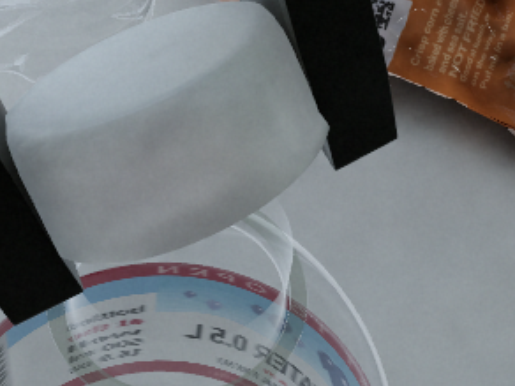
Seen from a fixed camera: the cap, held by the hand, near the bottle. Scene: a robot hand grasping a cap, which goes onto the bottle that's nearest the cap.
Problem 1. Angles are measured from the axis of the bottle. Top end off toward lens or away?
away
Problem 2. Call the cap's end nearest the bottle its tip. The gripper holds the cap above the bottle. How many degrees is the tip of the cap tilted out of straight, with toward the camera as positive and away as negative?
+29°
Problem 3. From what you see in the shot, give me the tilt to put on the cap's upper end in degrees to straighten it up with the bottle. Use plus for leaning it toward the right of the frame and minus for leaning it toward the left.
27°
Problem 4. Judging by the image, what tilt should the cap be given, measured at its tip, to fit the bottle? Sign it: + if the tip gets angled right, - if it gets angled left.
-27°
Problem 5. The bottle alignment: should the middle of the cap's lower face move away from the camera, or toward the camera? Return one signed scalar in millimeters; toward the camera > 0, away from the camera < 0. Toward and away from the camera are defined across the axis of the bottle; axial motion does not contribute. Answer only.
0.1
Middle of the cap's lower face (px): (189, 174)
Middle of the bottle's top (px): (183, 242)
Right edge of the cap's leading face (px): (331, 121)
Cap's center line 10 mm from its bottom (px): (144, 82)
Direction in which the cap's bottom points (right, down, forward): [0.33, 0.84, 0.44]
